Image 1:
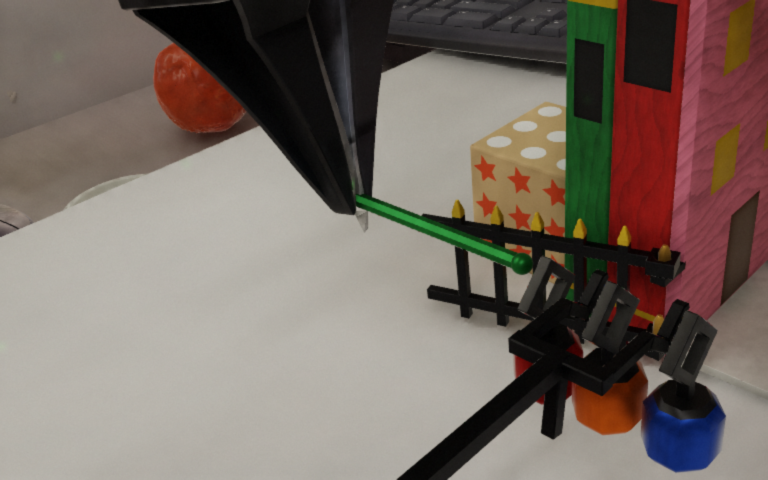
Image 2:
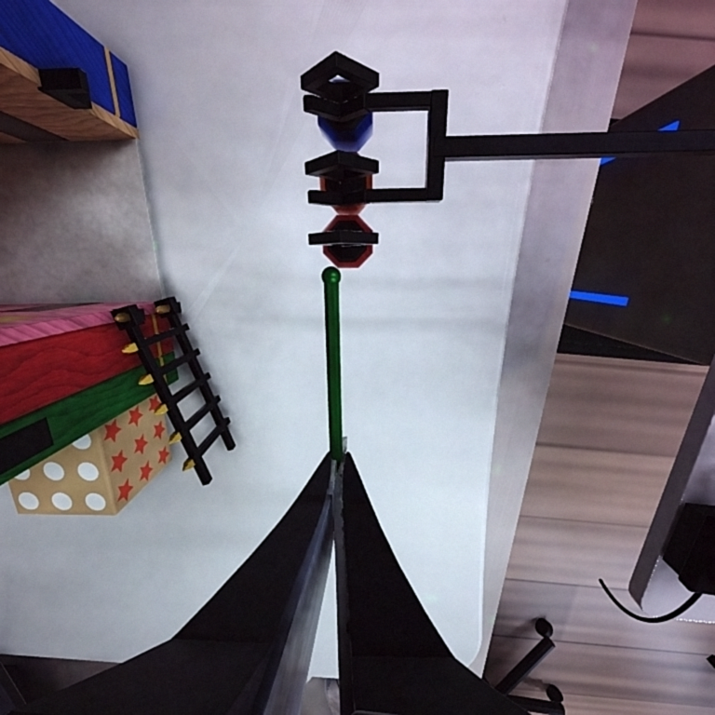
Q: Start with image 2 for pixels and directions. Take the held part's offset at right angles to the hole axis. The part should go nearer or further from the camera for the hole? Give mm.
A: Further, 2 mm.

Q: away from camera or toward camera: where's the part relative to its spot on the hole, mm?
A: toward camera, 2 mm

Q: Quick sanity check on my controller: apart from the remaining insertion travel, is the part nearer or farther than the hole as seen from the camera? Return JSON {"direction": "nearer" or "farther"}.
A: {"direction": "nearer"}

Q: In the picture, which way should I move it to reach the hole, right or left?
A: right

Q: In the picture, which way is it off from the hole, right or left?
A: left

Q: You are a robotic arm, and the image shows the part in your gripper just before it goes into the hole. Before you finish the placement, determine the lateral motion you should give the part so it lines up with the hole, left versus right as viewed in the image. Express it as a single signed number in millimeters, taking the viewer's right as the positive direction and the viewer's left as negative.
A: +4 mm
